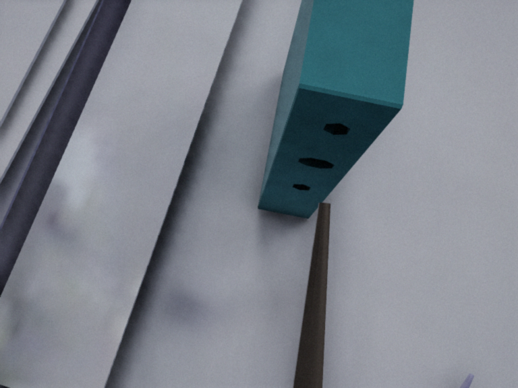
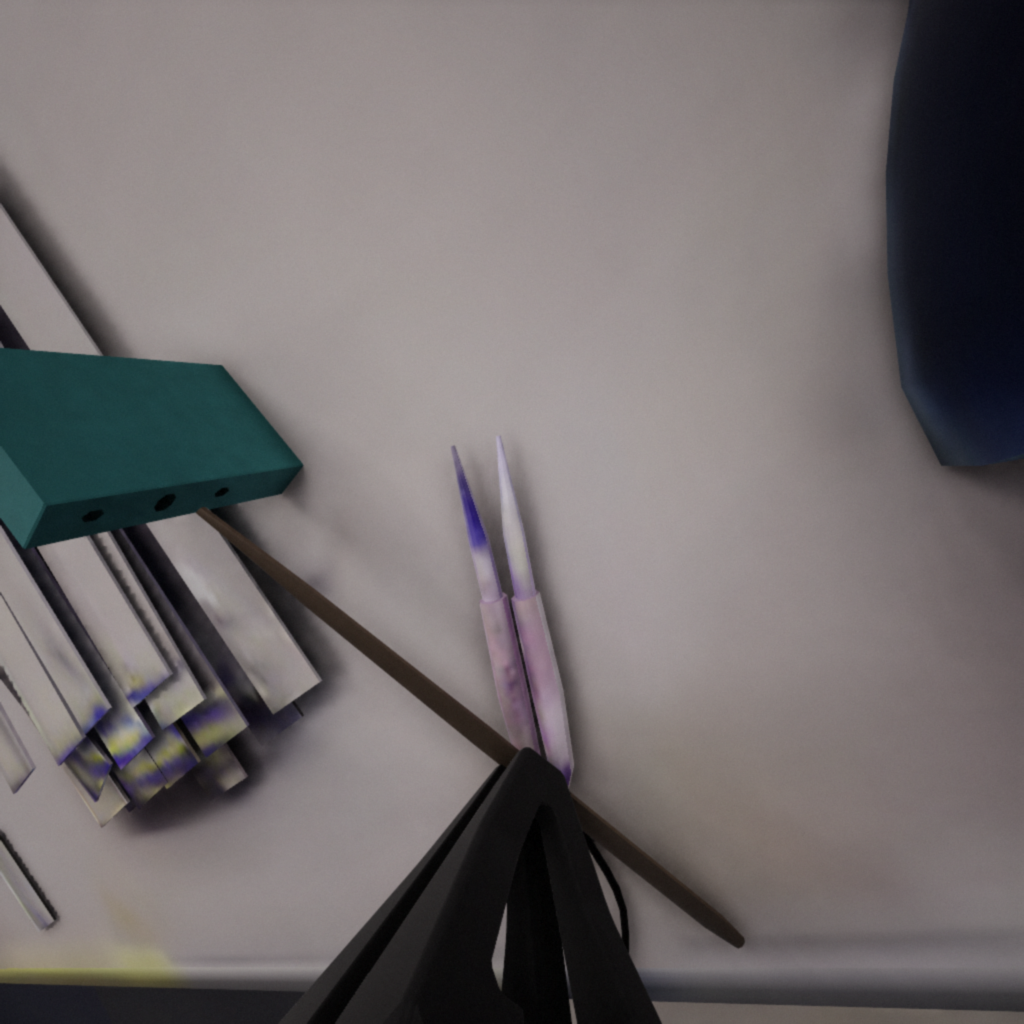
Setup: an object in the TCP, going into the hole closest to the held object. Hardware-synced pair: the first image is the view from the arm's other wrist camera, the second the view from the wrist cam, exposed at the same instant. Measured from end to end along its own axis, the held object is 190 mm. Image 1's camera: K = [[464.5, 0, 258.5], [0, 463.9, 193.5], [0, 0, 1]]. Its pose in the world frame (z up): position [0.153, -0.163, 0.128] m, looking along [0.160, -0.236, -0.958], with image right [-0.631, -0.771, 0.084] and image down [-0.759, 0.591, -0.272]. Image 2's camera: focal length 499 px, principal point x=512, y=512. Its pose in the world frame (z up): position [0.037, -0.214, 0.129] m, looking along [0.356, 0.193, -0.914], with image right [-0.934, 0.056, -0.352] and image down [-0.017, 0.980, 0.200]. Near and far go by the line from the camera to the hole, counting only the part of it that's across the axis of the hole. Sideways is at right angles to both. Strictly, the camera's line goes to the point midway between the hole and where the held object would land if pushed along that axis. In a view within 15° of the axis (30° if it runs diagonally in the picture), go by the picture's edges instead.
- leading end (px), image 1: x=324, y=203
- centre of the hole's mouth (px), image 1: x=316, y=163
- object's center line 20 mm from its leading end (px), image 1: x=315, y=304
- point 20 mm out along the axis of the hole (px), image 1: x=300, y=263
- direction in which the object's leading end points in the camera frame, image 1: [0.10, -0.99, 0.08]
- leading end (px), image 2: x=200, y=510
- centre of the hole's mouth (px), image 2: x=165, y=502
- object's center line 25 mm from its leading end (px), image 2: x=277, y=571
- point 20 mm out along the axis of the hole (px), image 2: x=212, y=562
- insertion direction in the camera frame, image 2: [-0.65, -0.76, 0.08]
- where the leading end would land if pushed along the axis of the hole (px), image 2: x=185, y=491
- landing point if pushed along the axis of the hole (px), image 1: x=328, y=173
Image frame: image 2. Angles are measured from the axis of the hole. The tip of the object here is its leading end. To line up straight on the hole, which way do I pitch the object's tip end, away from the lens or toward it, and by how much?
Away from the lens, 3°
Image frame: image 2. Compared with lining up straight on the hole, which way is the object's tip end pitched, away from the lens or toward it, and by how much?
Toward the lens, 3°
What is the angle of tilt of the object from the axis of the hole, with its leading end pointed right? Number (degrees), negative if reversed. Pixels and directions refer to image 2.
-12
